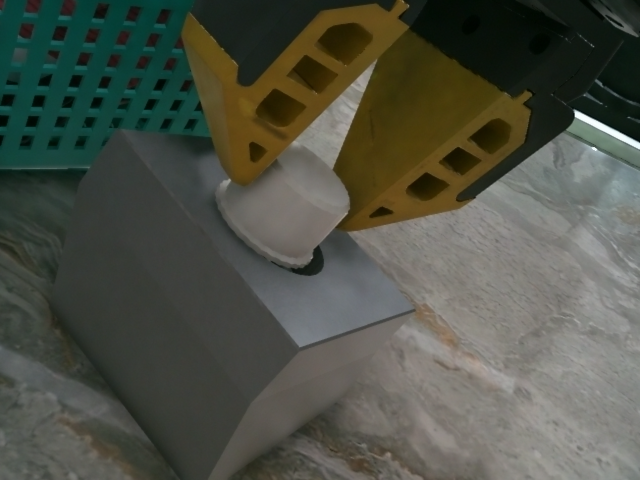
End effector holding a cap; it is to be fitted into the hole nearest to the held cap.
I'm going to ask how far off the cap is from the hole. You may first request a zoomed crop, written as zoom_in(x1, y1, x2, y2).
zoom_in(160, 140, 380, 360)
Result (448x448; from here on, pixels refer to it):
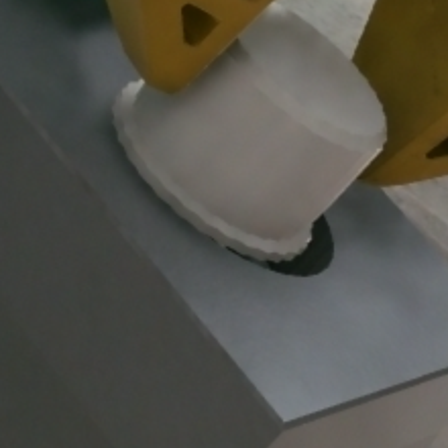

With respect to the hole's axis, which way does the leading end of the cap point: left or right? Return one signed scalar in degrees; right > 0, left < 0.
-1

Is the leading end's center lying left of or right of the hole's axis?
Left

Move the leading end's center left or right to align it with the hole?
Right

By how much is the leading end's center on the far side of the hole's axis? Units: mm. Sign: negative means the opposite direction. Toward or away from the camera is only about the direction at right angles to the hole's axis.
-4

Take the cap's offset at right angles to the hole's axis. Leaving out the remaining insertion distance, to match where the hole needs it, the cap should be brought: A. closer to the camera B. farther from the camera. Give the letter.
B
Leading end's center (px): (211, 172)
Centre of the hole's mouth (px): (229, 180)
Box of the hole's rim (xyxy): [120, 89, 333, 275]
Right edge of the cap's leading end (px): (302, 251)
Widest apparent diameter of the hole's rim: 263 px
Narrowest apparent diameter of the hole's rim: 107 px
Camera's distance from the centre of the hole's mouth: 23.2 cm

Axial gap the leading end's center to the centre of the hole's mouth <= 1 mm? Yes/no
Yes
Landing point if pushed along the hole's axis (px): (207, 176)
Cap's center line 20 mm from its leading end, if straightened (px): (299, 65)
